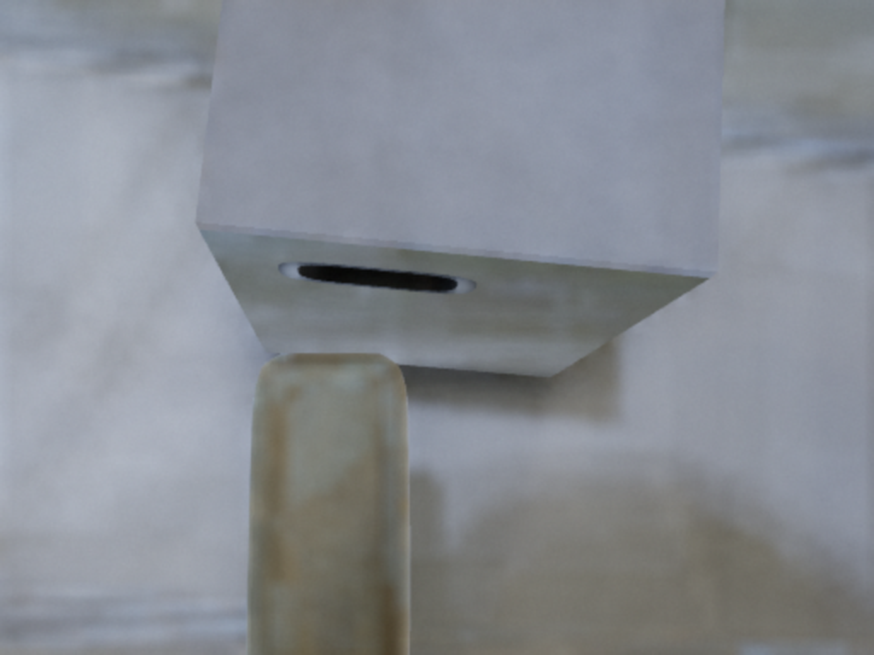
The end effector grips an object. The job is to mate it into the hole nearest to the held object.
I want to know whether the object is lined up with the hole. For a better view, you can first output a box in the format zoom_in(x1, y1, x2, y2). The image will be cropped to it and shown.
zoom_in(160, 50, 700, 590)
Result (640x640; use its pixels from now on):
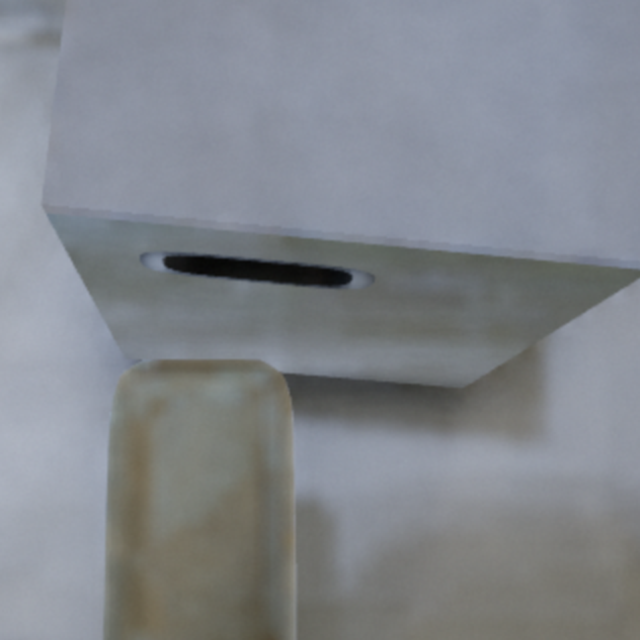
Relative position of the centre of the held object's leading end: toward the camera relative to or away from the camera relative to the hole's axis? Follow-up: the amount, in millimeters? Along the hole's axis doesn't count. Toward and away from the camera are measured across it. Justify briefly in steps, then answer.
Leading end at (203, 360), hole at (258, 271)
Gap along the axis ≈ 10.1 mm
Pushed straight in, it lands at (214, 239)
Its miss has a component of 27.7 px toward the camera
Scale that way ≈ 2.7 px/mm
Offset = 27.7 / 2.7 = 10.3 mm
So: toward, 10.3 mm
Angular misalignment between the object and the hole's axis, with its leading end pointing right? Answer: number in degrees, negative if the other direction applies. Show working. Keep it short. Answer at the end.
Leading end at (203, 360)
10 mm back along its center line: (201, 485)
If it were straight, that would be at (191, 485)
The difference has a component of 10.2 px right
At about 12.75 px/mm, that's 10.2 / 12.75 = 0.8 mm
Its back end leans asin(0.8 / 10) = 5° that way, so its leading end points left
So: -5
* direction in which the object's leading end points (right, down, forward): [0.00, -0.98, 0.17]
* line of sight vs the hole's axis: 77°
